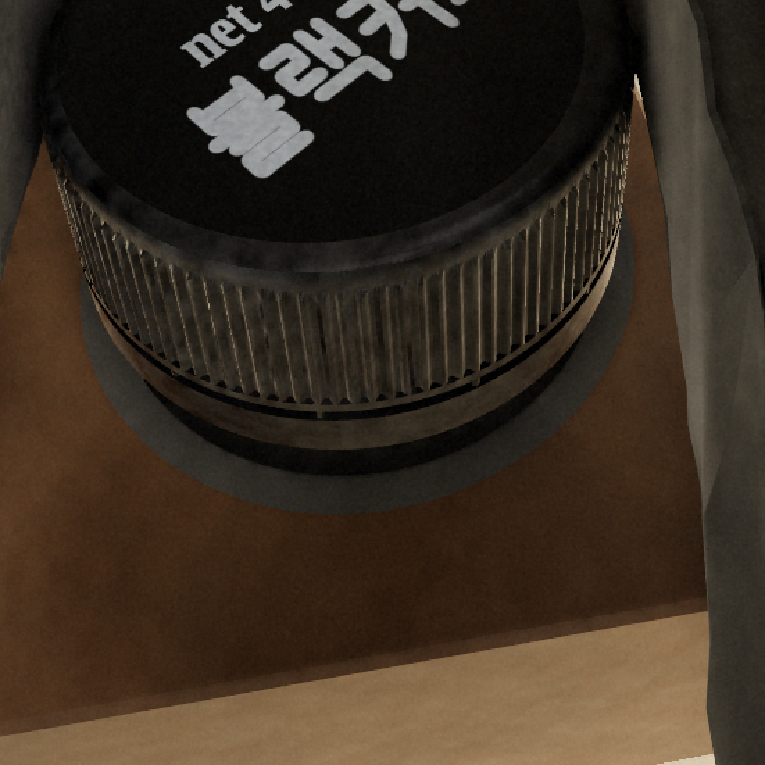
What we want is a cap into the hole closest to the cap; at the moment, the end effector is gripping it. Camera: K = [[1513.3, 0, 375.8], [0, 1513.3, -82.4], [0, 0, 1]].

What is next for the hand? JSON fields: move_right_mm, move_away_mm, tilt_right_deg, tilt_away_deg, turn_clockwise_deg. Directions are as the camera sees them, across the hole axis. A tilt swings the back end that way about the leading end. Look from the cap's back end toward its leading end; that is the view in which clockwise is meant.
{"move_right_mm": 0.2, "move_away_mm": 7.7, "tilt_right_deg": 0, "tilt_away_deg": 1, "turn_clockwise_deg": 0}
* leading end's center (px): (352, 210)
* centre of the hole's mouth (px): (358, 254)
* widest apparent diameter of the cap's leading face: 536 px
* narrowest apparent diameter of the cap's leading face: 423 px
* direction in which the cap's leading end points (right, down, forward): [0.04, 0.76, 0.65]
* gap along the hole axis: 15.3 mm
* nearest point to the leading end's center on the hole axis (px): (348, 133)
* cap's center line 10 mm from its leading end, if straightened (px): (344, 119)
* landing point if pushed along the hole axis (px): (363, 330)
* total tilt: 0.9 deg
